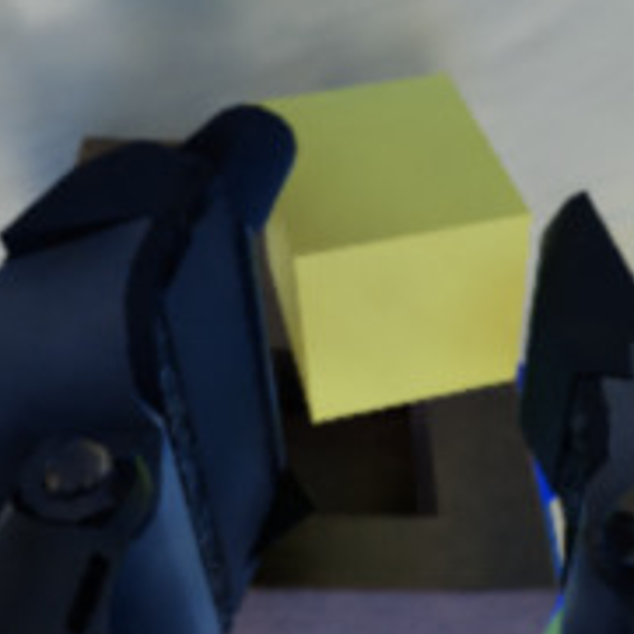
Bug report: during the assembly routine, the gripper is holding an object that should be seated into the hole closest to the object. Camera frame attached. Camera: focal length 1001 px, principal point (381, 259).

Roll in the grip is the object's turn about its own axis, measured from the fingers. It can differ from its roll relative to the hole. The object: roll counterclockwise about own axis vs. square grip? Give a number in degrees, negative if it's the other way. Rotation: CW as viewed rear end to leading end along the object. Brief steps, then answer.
Across its leading end, its midline runs from (289, 336) to (476, 298)
Square in the fingers, that would run from (287, 316) to (482, 317)
So it's rolled about 17° counterclockwise
So: 17
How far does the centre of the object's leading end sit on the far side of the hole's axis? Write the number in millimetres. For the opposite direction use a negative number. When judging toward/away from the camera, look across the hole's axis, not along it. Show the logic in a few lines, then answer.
Leading end at (384, 317), hole at (339, 426)
Gap along the axis ≈ 24.2 mm
Pushed straight in, it lands at (369, 426)
Its miss has a component of 4.0 px to the far side
Scale that way ≈ 5.02 px/mm
Offset = 4.0 / 5.02 = 0.8 mm
So: 0.8
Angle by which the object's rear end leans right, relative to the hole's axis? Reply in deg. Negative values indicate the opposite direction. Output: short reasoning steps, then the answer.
Leading end at (384, 317)
20 mm back along its center line: (382, 206)
If it were straight, that would be at (400, 206)
The difference has a component of 18.3 px left
At about 7.82 px/mm, that's 18.3 / 7.82 = 2.3 mm
Its rear end leans asin(2.3 / 20) = 7° that way, so its leading end points right
So: -7
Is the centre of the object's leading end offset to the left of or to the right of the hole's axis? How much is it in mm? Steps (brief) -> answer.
Leading end at (384, 317), hole at (339, 426)
Gap along the axis ≈ 24.2 mm
Pushed straight in, it lands at (369, 426)
Its miss has a component of 29.7 px right
Scale that way ≈ 6.38 px/mm
Offset = 29.7 / 6.38 = 4.7 mm
So: 4.7 mm right
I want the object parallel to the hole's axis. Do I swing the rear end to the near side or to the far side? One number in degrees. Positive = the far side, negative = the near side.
1
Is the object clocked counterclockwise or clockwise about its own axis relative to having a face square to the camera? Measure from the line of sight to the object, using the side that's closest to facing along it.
counterclockwise
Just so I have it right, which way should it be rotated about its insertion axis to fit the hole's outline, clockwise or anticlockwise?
Clockwise
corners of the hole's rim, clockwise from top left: (251, 347), (420, 352), (439, 516), (242, 514)
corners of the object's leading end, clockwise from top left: (269, 263), (443, 230), (516, 378), (313, 423)
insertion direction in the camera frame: [-0.10, 0.75, 0.66]
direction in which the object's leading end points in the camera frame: [0.02, 0.74, 0.67]
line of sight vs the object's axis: 45°
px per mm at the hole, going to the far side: 5.0
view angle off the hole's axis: 39°
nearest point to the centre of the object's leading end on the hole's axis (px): (351, 316)
